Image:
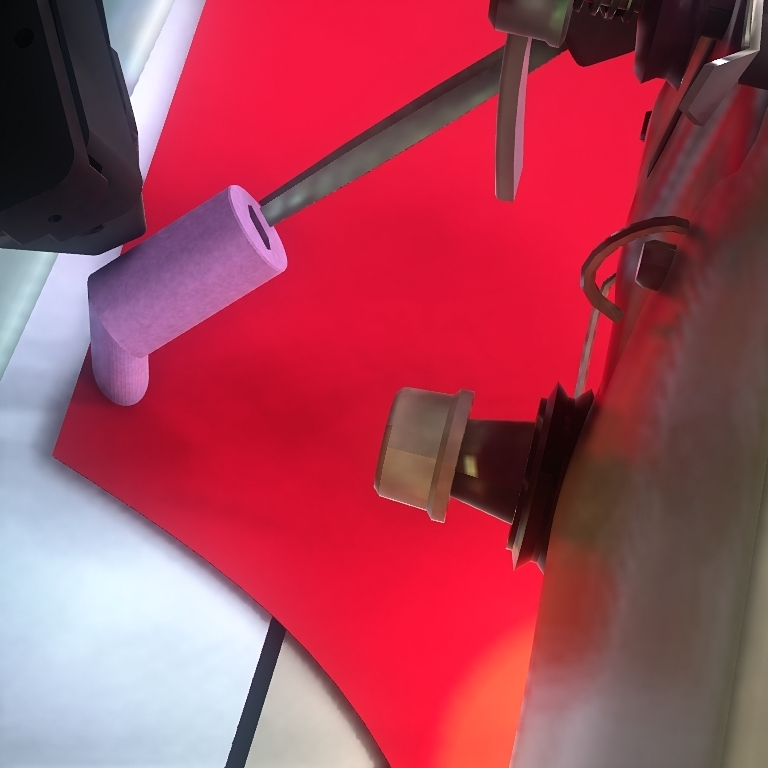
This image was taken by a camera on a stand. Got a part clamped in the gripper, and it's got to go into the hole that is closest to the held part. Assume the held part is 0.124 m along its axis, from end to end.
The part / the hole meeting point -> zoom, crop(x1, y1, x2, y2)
crop(200, 120, 380, 300)
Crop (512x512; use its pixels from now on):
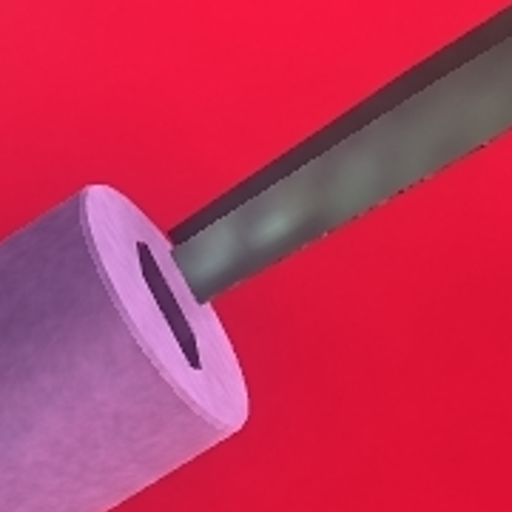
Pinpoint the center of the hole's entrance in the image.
(168, 305)
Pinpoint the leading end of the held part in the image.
(180, 270)
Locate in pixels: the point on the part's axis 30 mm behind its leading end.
(496, 77)
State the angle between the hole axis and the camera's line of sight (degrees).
75 degrees
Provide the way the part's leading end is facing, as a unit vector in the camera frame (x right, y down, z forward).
[-0.85, 0.51, 0.12]
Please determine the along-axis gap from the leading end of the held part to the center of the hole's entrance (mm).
1.9 mm
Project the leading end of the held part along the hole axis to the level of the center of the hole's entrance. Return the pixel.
(160, 283)
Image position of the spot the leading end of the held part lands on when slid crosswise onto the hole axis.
(188, 292)
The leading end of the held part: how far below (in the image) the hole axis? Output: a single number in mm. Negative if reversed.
-1.8
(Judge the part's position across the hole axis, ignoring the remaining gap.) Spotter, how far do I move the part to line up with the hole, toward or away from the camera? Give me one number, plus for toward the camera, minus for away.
+1.6 mm
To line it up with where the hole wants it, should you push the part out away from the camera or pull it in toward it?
Pull in
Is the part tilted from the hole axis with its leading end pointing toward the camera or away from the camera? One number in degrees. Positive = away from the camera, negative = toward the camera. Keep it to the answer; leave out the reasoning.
-8
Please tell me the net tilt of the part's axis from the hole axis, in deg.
8 degrees
